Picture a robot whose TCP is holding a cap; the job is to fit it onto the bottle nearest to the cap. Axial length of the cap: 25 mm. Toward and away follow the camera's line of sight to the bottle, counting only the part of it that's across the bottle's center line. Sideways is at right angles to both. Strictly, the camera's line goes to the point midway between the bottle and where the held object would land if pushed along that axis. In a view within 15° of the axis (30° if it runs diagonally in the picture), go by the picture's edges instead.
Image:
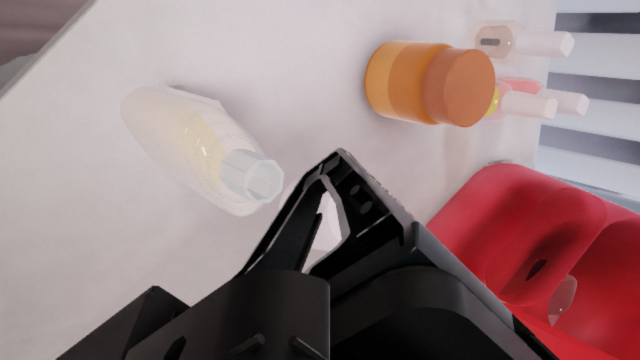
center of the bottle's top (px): (264, 181)
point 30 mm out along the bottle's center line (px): (312, 205)
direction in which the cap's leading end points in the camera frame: [-0.54, 0.05, 0.84]
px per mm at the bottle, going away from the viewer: 2.4
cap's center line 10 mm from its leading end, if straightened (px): (331, 221)
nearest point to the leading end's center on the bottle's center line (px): (324, 211)
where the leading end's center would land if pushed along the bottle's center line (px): (251, 181)
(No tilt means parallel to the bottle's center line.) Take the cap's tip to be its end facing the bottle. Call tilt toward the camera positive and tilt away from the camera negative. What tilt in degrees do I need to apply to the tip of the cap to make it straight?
+10°
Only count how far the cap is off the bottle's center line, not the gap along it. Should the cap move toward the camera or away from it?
away
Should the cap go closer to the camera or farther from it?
Farther
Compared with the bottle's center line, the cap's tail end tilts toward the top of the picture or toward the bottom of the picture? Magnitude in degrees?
14° up
